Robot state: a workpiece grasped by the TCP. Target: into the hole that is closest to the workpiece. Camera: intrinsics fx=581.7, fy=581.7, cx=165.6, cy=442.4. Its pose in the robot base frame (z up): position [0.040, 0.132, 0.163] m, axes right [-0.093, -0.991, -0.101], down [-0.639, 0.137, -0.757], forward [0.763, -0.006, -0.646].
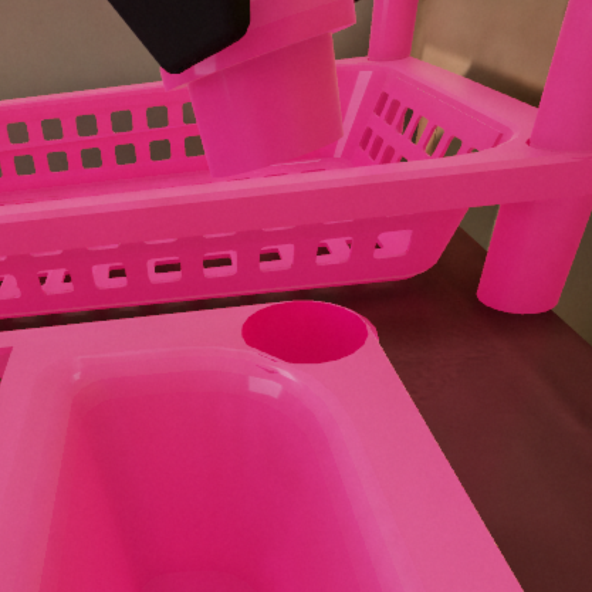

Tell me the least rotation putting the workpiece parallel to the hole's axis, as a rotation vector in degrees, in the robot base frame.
[10, -12, 0]

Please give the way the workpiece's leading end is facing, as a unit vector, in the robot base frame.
[-0.20, -0.18, -0.96]

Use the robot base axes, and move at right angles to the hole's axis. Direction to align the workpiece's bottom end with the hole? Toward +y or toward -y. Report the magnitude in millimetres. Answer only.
-y, 4.7 mm

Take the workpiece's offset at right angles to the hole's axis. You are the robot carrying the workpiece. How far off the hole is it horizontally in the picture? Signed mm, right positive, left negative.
-6.0 mm

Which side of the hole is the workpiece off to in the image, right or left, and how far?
Left, 6.0 mm

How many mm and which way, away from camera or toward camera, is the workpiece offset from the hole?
3.9 mm away from the camera.

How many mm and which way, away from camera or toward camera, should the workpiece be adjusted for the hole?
3.9 mm toward the camera.

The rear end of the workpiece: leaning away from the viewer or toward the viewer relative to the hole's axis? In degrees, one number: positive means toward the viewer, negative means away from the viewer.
-9

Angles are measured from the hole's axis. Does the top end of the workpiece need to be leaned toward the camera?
Yes

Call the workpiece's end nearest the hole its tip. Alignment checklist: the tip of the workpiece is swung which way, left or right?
right

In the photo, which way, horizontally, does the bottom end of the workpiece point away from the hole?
Right

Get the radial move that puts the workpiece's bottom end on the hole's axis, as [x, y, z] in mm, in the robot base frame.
[-5.3, -4.7, 0.0]

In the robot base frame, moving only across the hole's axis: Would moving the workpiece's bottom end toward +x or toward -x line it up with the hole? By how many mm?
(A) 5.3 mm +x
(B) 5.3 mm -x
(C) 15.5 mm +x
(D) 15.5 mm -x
B

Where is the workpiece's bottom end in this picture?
(275, 155)

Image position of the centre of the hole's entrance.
(302, 330)

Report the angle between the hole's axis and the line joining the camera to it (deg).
60°

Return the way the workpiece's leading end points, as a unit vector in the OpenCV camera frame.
[0.29, 0.83, 0.47]

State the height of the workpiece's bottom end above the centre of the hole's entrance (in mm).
30.8 mm

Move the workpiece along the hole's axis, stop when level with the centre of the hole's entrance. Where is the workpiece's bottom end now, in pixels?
(272, 320)

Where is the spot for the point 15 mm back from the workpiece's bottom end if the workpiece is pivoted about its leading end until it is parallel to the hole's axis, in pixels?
(277, 47)
